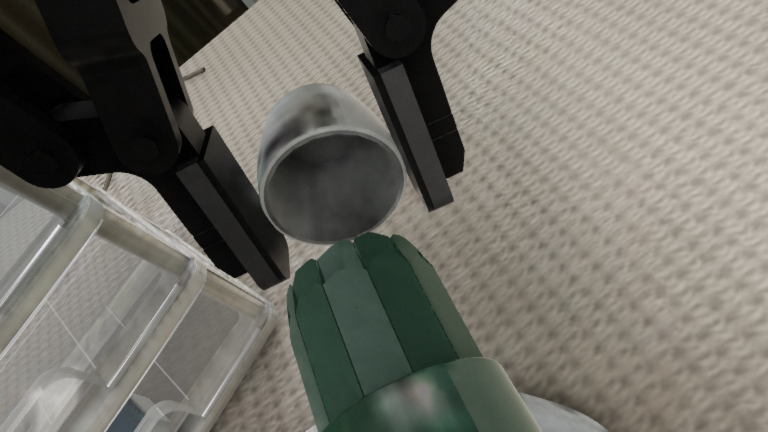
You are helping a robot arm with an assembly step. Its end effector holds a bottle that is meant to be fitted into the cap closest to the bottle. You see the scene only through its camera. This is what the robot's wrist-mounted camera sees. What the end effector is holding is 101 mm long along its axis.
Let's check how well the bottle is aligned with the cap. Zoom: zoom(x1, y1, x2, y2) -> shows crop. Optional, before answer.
zoom(150, 2, 580, 432)
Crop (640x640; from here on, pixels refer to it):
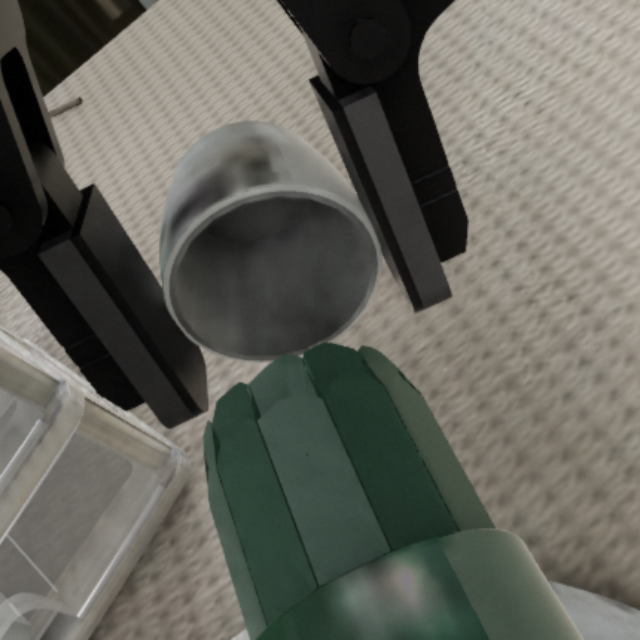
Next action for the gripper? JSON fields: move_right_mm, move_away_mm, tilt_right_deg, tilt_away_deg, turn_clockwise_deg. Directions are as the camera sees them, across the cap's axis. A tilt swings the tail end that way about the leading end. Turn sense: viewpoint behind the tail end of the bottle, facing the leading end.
{"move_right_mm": 1.9, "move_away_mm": -0.5, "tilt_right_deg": -6, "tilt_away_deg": -10, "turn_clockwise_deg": 0}
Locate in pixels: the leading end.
(302, 409)
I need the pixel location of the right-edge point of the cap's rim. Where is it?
(371, 254)
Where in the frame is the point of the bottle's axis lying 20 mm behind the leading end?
(353, 529)
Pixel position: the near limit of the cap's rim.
(252, 200)
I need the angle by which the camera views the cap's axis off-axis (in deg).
39
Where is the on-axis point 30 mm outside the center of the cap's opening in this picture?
(314, 405)
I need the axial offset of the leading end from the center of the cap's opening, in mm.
30
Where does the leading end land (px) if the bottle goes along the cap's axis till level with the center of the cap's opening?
(266, 287)
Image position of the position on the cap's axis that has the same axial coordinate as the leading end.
(314, 403)
